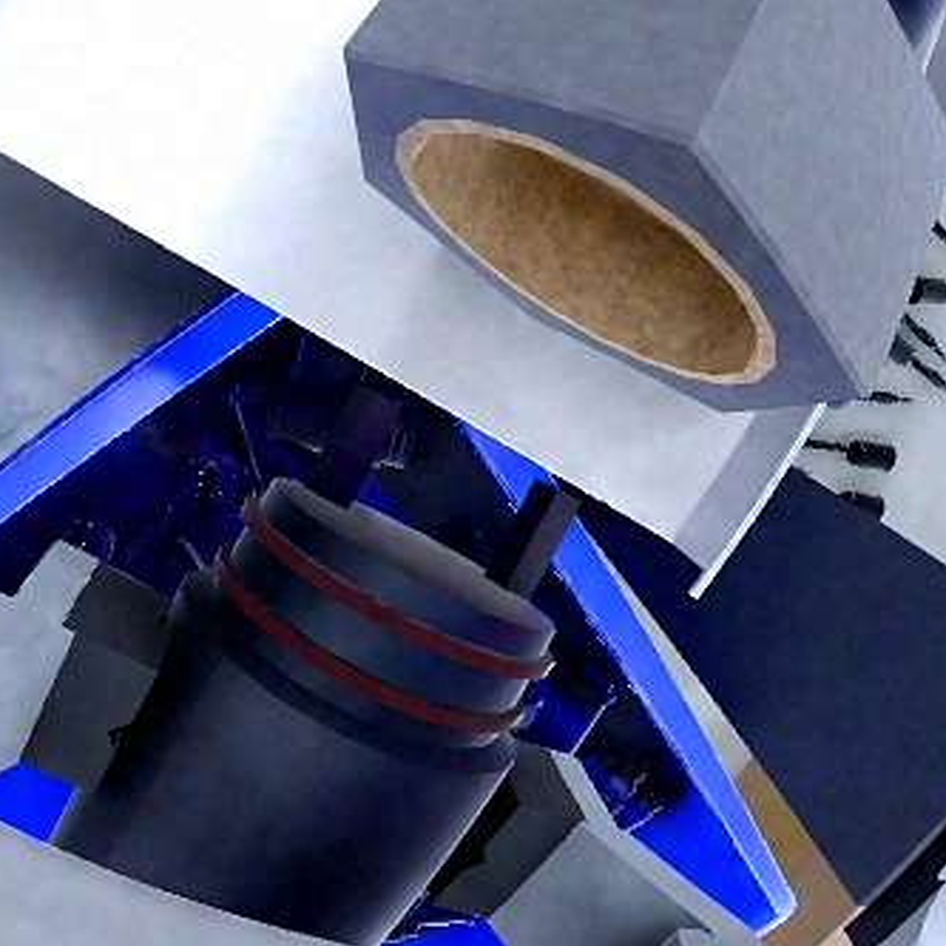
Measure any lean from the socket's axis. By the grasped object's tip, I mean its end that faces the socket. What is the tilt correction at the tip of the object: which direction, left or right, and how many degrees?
Right, 6°
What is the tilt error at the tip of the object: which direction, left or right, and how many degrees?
Left, 6°
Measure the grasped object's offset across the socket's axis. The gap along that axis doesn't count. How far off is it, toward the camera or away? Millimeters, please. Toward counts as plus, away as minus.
-7.6 mm
